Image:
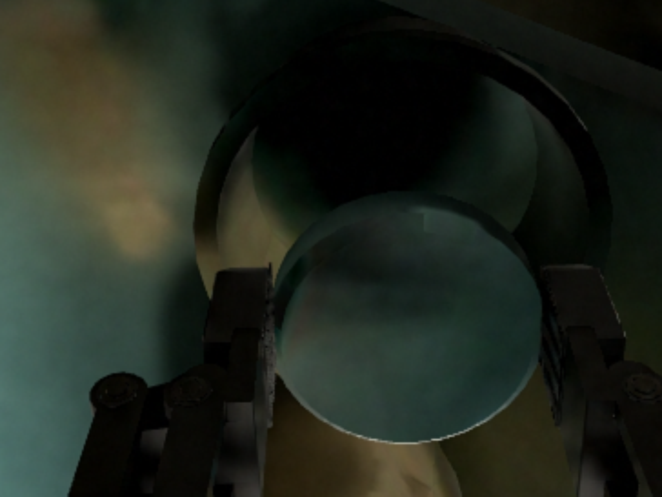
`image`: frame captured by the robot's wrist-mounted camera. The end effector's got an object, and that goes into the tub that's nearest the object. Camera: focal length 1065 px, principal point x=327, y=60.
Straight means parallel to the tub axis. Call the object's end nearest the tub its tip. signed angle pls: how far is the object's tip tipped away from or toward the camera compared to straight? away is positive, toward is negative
-2°

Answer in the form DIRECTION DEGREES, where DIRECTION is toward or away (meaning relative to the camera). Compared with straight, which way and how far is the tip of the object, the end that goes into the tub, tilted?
toward 2

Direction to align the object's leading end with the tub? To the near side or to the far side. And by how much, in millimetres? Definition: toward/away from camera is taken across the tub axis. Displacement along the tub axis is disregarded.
7.7 mm to the near side

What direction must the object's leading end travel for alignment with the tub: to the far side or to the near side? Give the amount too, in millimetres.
7.7 mm to the near side

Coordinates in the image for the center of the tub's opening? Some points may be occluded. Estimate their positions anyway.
x=402, y=235

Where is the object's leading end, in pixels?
x=403, y=301

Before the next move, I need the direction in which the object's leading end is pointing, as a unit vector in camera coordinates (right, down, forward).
[0.01, -0.37, 0.93]

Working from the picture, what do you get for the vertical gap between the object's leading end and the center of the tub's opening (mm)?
8.2

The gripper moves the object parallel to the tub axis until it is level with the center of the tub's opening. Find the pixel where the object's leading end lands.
x=400, y=275

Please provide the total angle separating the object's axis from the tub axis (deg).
2
